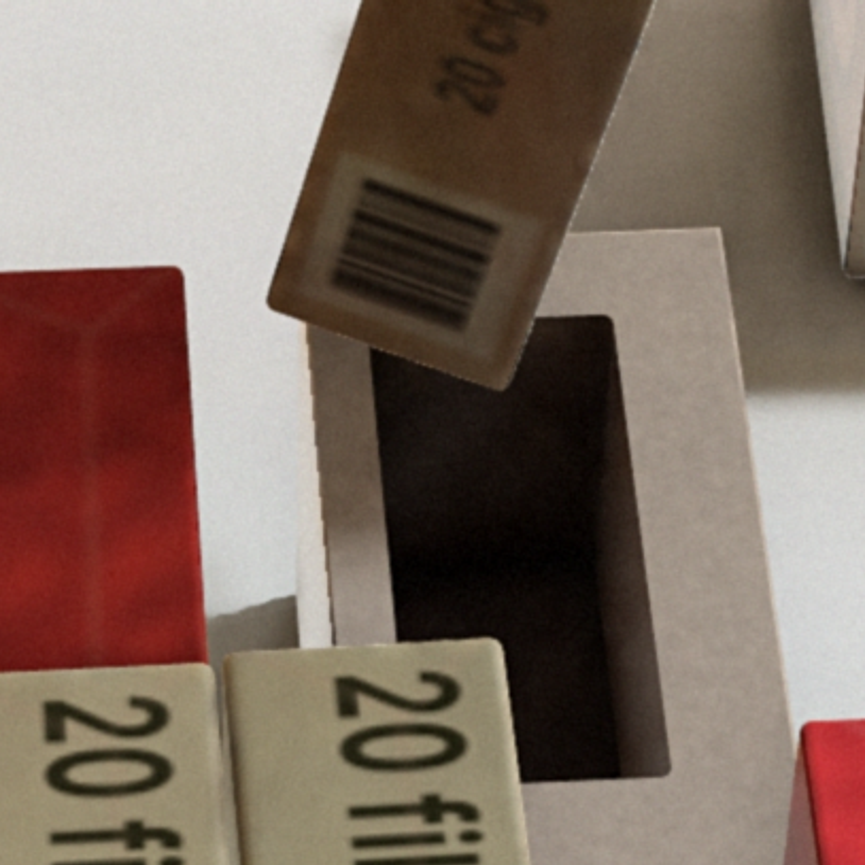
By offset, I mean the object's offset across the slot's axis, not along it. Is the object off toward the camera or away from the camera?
away from the camera
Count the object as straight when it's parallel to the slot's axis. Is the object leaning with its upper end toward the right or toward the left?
Its upper end is leaning toward the right.
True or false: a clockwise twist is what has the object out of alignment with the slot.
True
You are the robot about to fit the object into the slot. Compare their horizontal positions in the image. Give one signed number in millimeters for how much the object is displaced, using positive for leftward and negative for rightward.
+6.8 mm
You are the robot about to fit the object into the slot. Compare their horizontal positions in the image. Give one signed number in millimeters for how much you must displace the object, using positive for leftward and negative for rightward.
-6.8 mm
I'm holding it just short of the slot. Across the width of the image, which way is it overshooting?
To the left.
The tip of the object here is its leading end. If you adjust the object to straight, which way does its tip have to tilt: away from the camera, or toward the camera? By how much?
Toward the camera, 2 degrees
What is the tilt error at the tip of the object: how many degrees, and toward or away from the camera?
2° away from the camera
